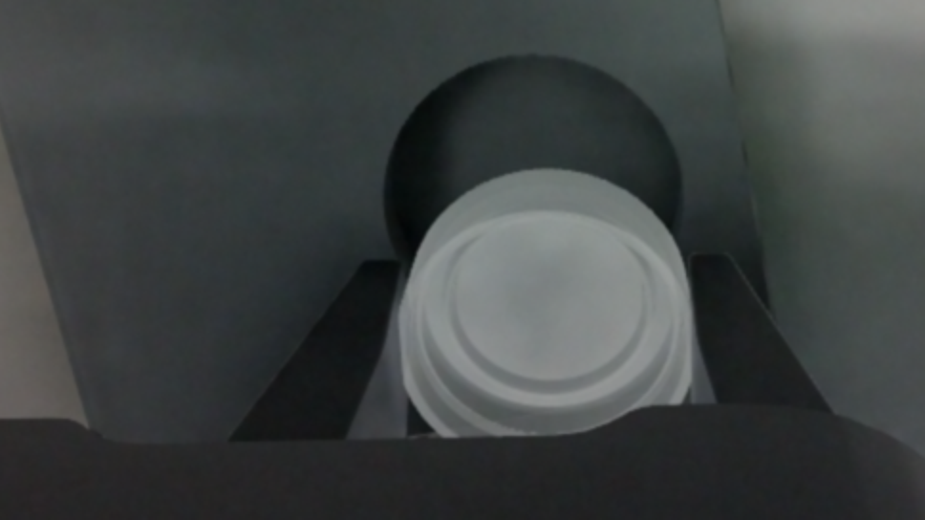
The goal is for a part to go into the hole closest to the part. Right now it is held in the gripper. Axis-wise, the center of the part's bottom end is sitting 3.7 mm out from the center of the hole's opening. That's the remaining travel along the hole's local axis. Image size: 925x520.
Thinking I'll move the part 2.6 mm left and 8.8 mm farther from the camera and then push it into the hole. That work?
Not yet. That move goes the wrong way. Swing the part's tail end 8 degrees closer to the camera, pivoting on its leading end. Shift the part 2.6 mm left and 8.8 mm closer to the camera. Then guide it straight in.
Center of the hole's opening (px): (533, 201)
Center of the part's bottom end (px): (549, 292)
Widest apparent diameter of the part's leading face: 276 px
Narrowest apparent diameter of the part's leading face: 243 px
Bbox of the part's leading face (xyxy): [412, 166, 687, 410]
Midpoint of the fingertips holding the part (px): (533, 291)
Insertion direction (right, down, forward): [-0.02, -0.24, 0.97]
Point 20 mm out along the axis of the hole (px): (526, 264)
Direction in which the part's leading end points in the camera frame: [-0.01, -0.37, 0.93]
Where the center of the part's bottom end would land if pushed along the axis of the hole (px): (550, 280)
